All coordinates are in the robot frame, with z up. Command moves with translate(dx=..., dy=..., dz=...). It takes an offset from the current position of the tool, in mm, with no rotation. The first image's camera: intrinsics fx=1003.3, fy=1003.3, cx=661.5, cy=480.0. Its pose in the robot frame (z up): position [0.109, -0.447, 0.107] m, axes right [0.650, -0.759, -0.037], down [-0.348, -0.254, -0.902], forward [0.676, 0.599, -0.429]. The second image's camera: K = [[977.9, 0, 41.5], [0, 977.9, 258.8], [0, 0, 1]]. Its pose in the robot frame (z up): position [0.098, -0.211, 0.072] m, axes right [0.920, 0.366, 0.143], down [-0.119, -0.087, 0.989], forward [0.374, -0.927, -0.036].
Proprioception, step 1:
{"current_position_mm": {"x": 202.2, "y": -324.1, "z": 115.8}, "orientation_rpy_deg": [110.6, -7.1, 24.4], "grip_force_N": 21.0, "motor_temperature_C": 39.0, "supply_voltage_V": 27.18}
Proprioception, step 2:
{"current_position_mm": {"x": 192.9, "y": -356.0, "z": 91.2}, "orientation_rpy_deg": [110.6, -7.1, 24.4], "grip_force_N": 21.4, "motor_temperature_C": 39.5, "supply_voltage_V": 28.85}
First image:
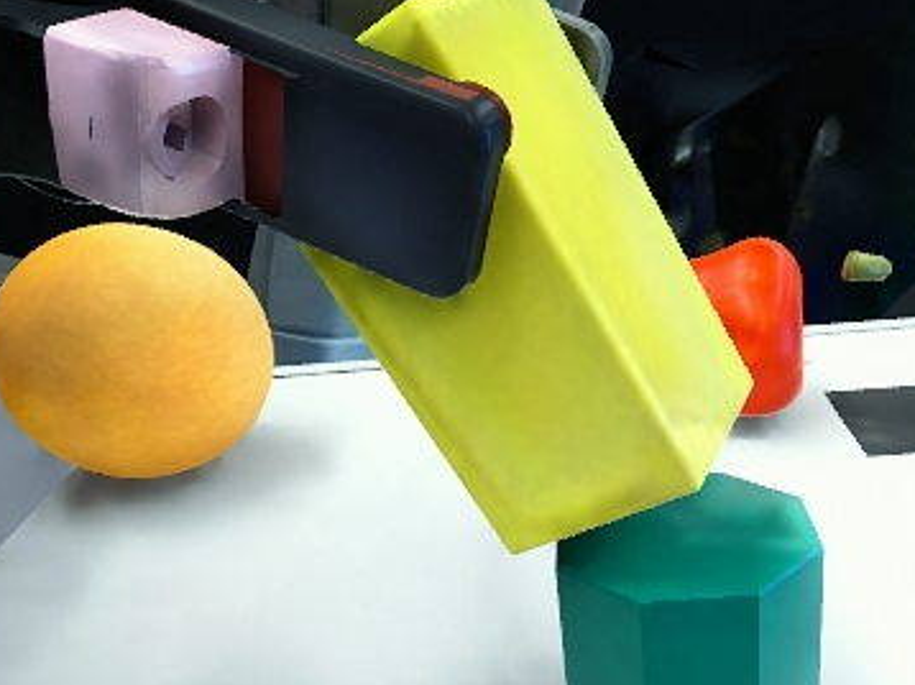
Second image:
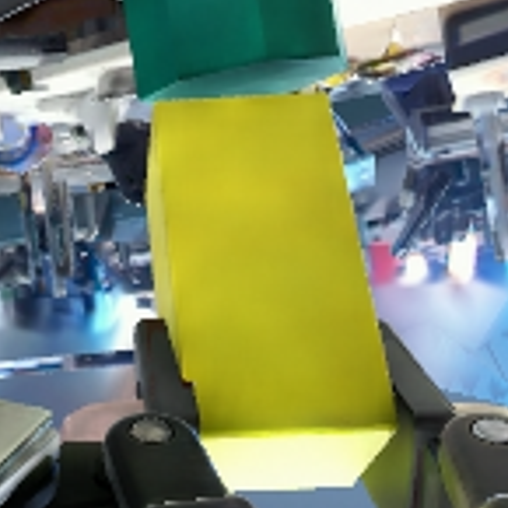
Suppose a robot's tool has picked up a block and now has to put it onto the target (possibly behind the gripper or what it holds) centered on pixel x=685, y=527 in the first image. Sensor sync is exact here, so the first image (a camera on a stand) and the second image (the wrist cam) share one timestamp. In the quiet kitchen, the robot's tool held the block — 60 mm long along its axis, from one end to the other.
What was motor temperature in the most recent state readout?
39.5 C
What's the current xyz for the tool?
{"x": 192.9, "y": -356.0, "z": 91.2}
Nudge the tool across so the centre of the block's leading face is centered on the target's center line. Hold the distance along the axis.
translate(dx=6.7, dy=-2.4, dz=0.0)
